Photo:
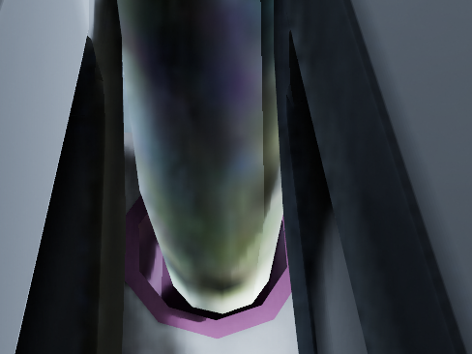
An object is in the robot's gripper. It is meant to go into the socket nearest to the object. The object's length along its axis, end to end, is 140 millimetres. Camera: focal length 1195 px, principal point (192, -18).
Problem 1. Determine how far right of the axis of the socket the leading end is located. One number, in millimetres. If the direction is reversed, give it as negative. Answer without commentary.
+0.7

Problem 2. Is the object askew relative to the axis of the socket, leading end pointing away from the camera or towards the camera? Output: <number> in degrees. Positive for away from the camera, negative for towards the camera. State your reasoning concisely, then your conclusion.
Leading end at (220, 268)
20 mm back along its center line: (206, 56)
If it were straight, that would be at (241, 102)
The difference has a component of 45.1 px away from the camera
At about 15.82 px/mm, that's 45.1 / 15.82 = 2.9 mm
Its tail end leans asin(2.9 / 20) = 8° that way, so its leading end points towards the camera
=> -8

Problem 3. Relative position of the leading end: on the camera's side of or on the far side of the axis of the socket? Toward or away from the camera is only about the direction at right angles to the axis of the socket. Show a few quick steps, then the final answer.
Leading end at (220, 268), socket at (212, 244)
Gap along the axis ≈ 2.6 mm
Pushed straight in, it lands at (218, 285)
Its miss has a component of 39.5 px towards the camera
Scale that way ≈ 13.77 px/mm
Offset = 39.5 / 13.77 = 2.9 mm
=> camera's side

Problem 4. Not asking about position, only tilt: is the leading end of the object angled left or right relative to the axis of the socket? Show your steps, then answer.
Leading end at (220, 268)
20 mm back along its center line: (206, 56)
If it were straight, that would be at (241, 102)
The difference has a component of 40.3 px left
At about 18.96 px/mm, that's 40.3 / 18.96 = 2.1 mm
Its tail end leans asin(2.1 / 20) = 6° that way, so its leading end points right
=> right
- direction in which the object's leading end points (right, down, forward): [0.05, 0.73, 0.68]
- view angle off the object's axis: 34 degrees
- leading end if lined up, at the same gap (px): (214, 226)
